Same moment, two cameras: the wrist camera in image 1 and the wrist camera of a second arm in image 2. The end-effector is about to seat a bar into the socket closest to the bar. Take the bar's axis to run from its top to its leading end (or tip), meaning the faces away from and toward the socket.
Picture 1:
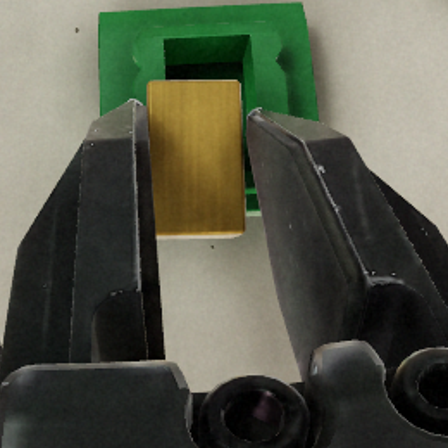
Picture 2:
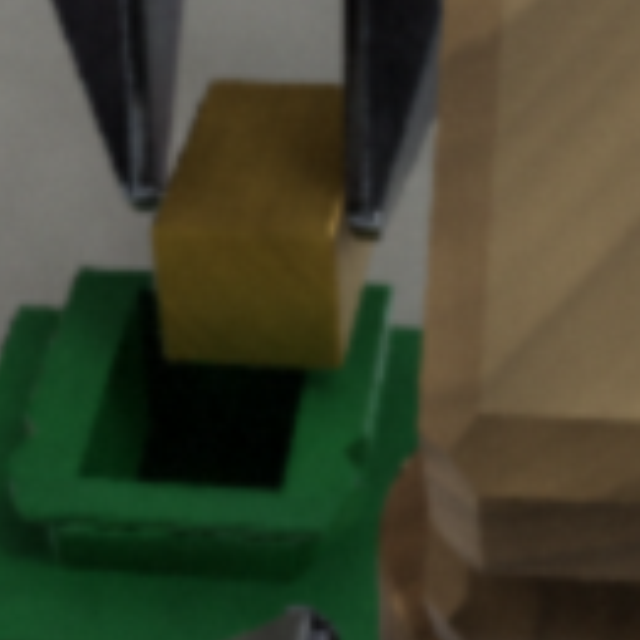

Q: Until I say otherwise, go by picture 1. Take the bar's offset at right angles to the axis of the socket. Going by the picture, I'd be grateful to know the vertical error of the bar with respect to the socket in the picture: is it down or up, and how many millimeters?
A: Down, 12.9 mm
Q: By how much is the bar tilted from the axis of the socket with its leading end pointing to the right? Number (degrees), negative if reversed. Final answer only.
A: -2
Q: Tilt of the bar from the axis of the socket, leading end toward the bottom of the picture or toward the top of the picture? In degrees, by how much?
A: Up, 1°
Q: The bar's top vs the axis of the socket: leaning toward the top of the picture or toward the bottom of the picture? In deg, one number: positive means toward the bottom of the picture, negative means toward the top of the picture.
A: 1
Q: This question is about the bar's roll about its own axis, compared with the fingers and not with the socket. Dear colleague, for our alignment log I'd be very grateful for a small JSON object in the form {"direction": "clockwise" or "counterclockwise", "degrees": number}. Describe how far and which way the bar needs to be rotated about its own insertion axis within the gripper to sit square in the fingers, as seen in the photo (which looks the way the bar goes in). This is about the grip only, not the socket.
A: {"direction": "counterclockwise", "degrees": 3}
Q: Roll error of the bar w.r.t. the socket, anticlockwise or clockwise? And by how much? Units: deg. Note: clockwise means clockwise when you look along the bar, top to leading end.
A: Clockwise, 2°
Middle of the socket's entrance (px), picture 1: [212, 103]
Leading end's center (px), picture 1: [191, 168]
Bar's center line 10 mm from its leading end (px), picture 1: [194, 159]
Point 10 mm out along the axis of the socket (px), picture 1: [214, 88]
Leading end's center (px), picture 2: [277, 286]
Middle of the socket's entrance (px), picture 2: [204, 384]
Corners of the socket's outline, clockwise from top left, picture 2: [135, 288], [323, 298], [282, 492], [73, 478]
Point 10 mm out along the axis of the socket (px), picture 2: [197, 290]
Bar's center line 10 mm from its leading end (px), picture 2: [270, 192]
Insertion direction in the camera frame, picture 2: [0.02, 0.75, 0.67]
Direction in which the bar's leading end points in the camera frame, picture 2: [0.04, 0.76, 0.65]
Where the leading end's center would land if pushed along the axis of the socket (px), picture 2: [278, 303]
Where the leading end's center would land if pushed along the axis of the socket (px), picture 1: [191, 170]
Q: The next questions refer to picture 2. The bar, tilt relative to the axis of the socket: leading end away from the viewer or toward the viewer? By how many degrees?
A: Toward, 1°
